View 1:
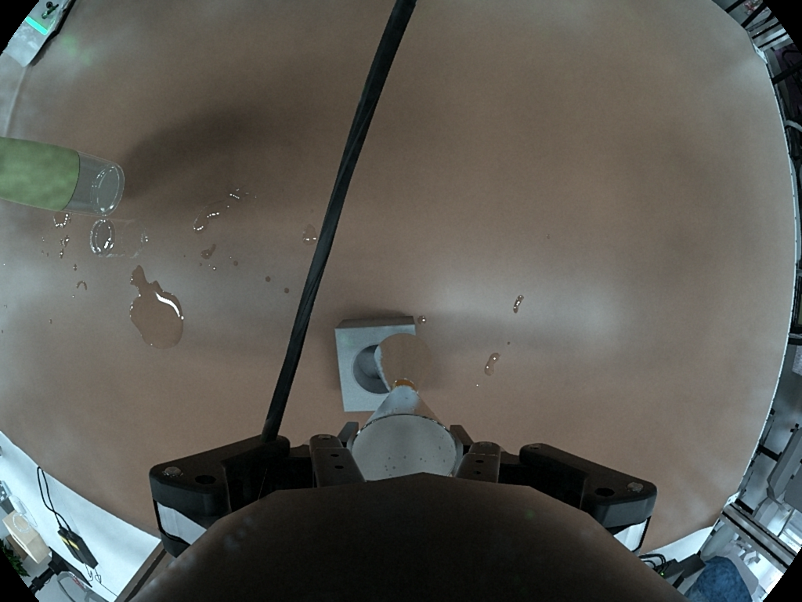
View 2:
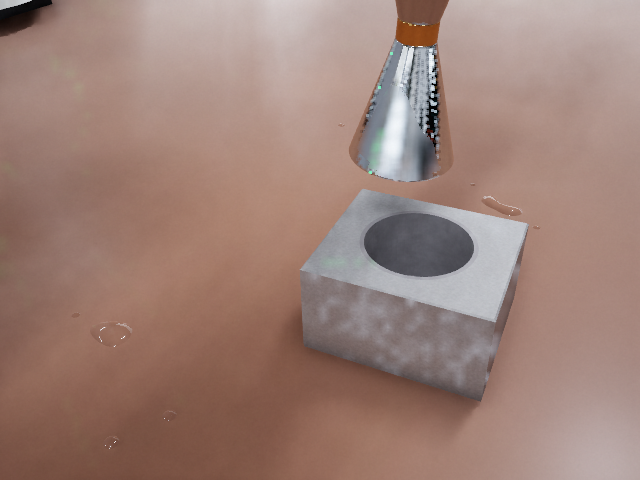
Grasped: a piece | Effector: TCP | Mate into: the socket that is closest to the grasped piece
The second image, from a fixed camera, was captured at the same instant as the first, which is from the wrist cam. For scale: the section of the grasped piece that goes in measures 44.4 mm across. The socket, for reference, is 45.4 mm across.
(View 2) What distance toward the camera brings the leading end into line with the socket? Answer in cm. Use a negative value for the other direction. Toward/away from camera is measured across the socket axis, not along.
2.45
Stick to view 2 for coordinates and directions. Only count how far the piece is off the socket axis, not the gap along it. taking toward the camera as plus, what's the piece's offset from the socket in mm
-24.5 mm
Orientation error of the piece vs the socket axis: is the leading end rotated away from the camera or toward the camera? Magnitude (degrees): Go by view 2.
away, 2 degrees
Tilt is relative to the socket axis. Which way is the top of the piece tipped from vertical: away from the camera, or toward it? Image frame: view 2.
toward
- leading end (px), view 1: [402, 360]
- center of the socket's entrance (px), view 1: [379, 369]
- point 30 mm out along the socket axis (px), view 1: [377, 382]
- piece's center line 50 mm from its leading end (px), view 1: [403, 390]
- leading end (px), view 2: [400, 153]
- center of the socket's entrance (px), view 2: [418, 242]
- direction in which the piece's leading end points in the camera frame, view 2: [-0.04, 0.79, 0.62]
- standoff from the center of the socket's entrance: 2.81 cm
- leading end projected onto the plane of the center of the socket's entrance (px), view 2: [397, 209]
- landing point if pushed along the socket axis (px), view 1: [402, 350]
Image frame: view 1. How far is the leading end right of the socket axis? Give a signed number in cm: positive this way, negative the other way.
1.85
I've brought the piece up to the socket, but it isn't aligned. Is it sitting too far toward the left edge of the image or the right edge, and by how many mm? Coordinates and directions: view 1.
The right edge, 18.5 mm
